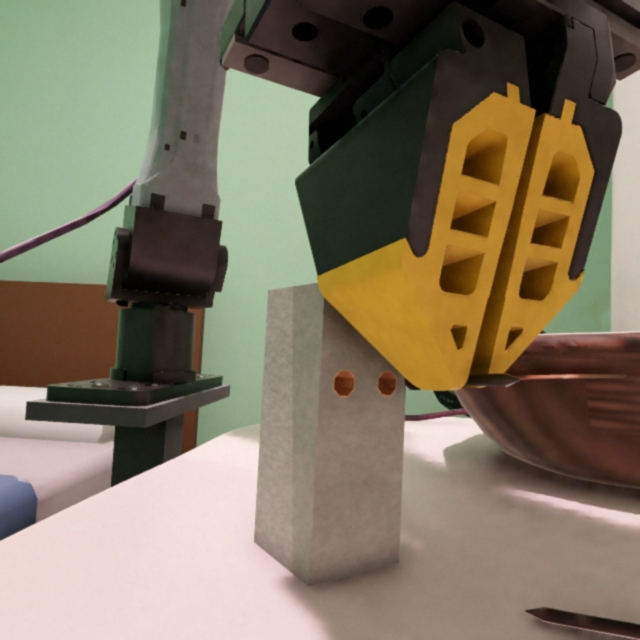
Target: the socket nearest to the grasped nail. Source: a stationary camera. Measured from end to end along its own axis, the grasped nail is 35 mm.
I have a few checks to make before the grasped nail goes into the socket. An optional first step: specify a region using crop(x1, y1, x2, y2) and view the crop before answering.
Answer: crop(330, 290, 500, 460)
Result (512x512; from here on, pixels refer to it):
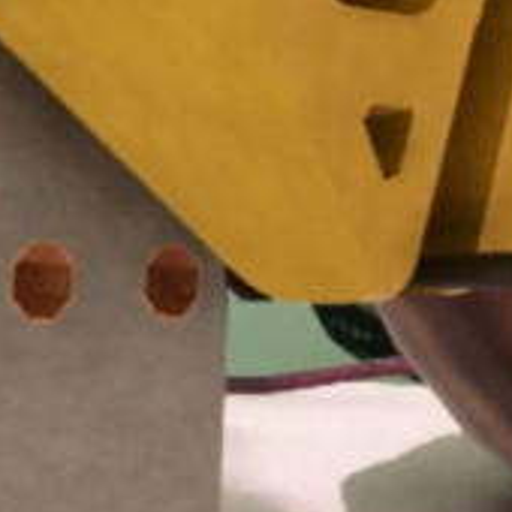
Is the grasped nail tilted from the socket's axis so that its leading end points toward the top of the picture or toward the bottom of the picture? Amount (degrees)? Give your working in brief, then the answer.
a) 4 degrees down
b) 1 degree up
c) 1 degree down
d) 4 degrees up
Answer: Leading end at [249, 270]
20 mm back along its center line: [414, 270]
If it were straight, that would be at [431, 291]
The difference has a component of 18.1 px toward the top of the picture
At about 12.89 px/mm, that's 18.1 / 12.89 = 1.4 mm
Its tail end leans asin(1.4 / 20) = 4° that way, so its leading end points toward the bottom of the picture
Answer: a
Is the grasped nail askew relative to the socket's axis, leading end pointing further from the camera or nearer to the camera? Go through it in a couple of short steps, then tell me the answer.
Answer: If it were straight, the grasped nail would be seen about 44° from end-on
It's seen about 39° from end-on
Its tail end leans 44 - 39 = 5° nearer to the camera, so its leading end points further from the camera
Answer: Further
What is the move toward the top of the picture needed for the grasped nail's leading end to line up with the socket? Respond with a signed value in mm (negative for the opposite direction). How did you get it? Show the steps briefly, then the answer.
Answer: Leading end at [249, 270], socket at [172, 282]
Gap along the axis ≈ 7.3 mm
Pushed straight in, it lands at [194, 264]
Its miss has a component of 20.8 px toward the top of the picture
Scale that way ≈ 10.81 px/mm
Offset = 20.8 / 10.81 = 1.9 mm
Answer: -1.9
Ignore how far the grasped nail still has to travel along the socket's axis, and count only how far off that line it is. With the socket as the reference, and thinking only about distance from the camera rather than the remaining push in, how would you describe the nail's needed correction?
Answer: Closer to the camera
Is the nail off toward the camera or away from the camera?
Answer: away from the camera
